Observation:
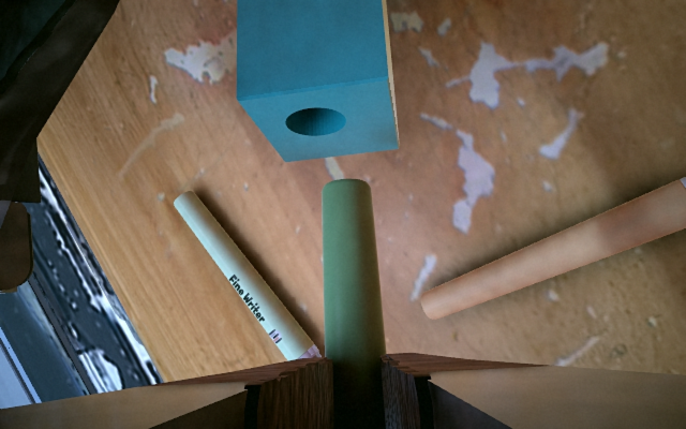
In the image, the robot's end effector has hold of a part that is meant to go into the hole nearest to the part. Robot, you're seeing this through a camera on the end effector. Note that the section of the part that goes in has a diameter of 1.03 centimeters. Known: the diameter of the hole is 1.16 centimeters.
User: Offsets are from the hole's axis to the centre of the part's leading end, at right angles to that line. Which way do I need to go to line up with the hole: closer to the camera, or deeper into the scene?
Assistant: Closer to the camera.

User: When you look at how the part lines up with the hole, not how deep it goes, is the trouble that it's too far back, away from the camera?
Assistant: Yes

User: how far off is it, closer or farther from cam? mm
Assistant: farther, 1.8 mm

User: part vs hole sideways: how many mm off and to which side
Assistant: 5.1 mm, right

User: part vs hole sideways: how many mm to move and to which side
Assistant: 5.1 mm, left

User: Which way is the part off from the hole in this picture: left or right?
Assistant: right
